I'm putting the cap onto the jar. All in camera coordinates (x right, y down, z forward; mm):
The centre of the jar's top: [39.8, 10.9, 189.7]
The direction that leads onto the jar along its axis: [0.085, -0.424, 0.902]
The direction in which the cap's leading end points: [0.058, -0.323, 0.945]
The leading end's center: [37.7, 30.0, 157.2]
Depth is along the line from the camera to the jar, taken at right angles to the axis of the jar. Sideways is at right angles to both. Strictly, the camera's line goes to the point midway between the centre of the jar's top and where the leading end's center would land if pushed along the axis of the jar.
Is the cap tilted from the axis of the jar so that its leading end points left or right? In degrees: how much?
left, 3°
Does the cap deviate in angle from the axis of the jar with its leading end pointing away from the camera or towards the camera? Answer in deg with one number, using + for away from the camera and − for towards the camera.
6
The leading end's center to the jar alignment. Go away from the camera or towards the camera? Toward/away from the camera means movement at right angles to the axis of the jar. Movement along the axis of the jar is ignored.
towards
